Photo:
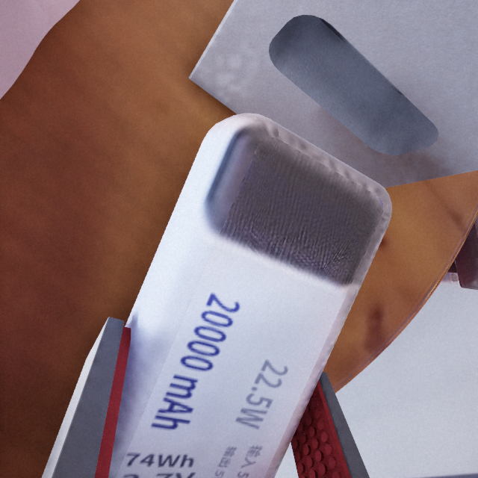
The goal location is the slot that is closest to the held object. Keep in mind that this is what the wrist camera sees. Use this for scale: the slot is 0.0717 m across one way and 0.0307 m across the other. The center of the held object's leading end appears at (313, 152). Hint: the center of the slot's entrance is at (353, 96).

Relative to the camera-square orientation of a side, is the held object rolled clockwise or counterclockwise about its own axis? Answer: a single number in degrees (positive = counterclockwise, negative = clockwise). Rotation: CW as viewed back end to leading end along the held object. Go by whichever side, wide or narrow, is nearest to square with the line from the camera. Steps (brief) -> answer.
Across its leading end, its midline runs from (242, 111) to (372, 186)
Square to the camera, that would run from (237, 122) to (393, 184)
So it's rolled about 29° clockwise
Answer: -29
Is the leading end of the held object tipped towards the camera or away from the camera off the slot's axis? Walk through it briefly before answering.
If it were straight, the held object would be seen about 61° from end-on
It's seen about 75° from end-on
Its back end leans 75 - 61 = 14° away from the camera, so its leading end points towards the camera
Answer: Towards
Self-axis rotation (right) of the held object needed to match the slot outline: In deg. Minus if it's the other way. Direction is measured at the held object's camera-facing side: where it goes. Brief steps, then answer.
Across its leading end, its midline runs from (242, 111) to (372, 186)
Matched to the slot, that would run from (241, 111) to (374, 186)
So it's rolled about 2° right
Answer: -2
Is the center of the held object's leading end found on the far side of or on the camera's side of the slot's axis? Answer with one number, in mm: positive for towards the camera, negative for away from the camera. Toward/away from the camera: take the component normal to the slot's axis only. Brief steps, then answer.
Leading end at (313, 152), slot at (353, 96)
Gap along the axis ≈ 29.8 mm
Pushed straight in, it lands at (345, 84)
Its miss has a component of 8.9 px towards the camera
Scale that way ≈ 1.97 px/mm
Offset = 8.9 / 1.97 = 4.5 mm
Answer: 4.5
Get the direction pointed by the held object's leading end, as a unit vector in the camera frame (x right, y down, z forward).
[0.39, -0.92, -0.05]
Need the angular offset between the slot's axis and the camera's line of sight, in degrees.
51
